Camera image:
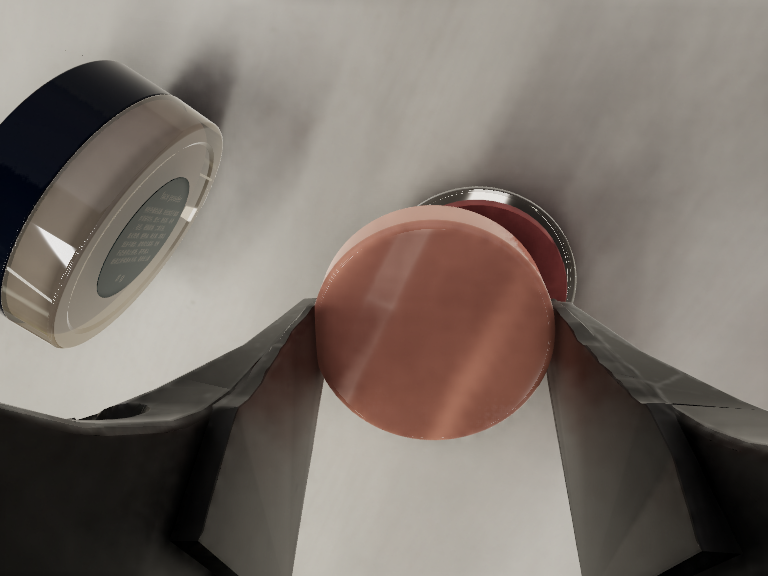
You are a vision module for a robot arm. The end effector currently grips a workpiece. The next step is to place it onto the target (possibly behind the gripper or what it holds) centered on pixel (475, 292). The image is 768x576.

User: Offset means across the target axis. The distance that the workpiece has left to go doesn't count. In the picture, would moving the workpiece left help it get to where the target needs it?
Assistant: No
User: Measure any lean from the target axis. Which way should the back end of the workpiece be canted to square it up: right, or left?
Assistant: It should be canted left.
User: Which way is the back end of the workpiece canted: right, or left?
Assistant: It's canted right.
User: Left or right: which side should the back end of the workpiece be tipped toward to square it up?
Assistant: Left
